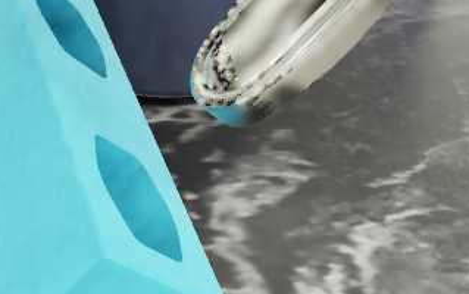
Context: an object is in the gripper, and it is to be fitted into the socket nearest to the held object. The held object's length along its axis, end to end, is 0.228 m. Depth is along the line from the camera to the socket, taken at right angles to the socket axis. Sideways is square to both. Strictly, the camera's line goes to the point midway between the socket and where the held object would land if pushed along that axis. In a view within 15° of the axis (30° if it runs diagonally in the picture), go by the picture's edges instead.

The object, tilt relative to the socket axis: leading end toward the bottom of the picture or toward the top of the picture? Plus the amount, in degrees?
1 degree up
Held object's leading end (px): [205, 106]
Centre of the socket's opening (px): [138, 197]
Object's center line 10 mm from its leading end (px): [251, 62]
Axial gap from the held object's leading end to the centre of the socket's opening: 18.2 mm
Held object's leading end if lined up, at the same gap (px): [217, 121]
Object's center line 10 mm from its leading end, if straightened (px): [250, 61]
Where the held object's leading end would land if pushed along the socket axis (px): [126, 182]
